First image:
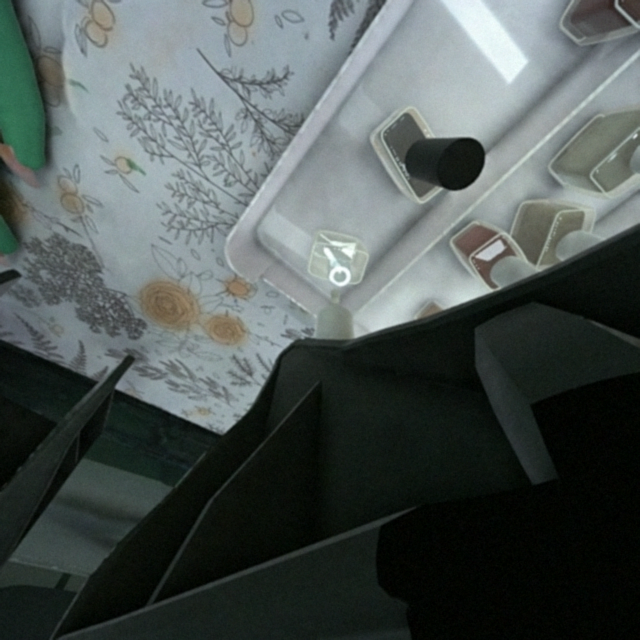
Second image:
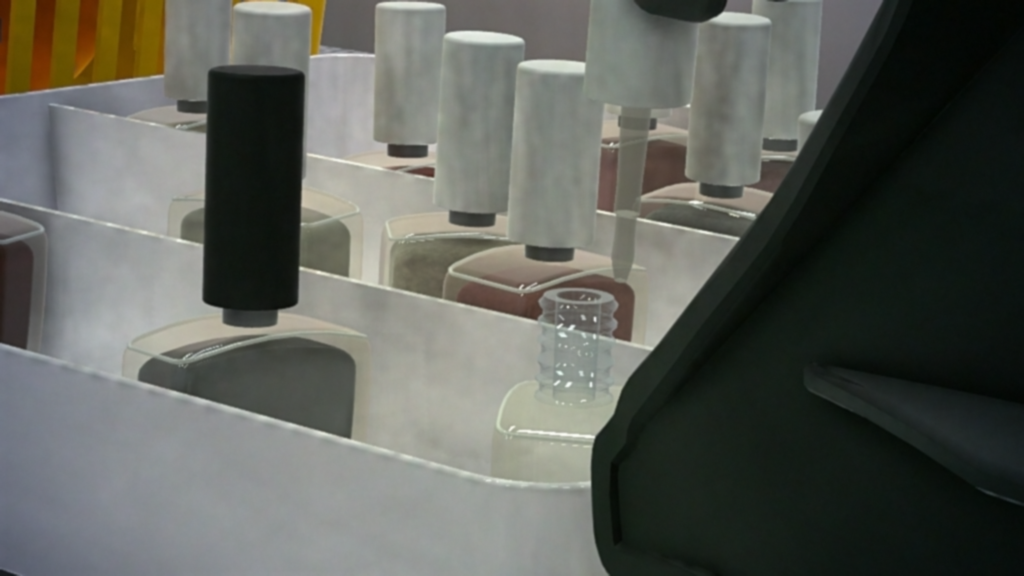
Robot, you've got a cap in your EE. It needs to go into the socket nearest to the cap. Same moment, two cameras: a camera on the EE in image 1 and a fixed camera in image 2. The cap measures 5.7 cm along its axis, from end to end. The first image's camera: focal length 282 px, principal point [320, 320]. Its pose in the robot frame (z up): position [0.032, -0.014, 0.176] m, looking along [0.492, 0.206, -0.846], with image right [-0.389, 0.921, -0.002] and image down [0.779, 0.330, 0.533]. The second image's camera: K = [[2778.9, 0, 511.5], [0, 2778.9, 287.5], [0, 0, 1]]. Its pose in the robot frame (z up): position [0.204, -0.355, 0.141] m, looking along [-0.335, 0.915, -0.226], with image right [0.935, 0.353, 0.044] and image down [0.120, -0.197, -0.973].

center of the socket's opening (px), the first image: [339, 276]
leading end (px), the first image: [335, 290]
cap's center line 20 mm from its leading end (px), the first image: [335, 312]
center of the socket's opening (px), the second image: [578, 296]
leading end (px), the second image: [620, 280]
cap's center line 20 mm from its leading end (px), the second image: [633, 145]
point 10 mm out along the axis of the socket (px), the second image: [582, 228]
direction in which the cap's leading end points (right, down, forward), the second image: [-0.08, 0.96, 0.28]
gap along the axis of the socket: 3.0 mm
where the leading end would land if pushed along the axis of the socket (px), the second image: [619, 300]
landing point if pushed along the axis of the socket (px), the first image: [335, 287]
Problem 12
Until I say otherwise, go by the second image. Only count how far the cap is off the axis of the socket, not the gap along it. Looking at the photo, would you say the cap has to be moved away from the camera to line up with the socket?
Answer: Yes
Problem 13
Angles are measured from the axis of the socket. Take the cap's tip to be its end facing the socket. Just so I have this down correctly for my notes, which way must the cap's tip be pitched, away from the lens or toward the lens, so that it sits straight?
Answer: Toward
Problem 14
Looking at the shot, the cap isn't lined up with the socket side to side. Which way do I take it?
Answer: Left
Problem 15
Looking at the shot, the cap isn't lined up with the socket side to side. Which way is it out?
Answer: Right
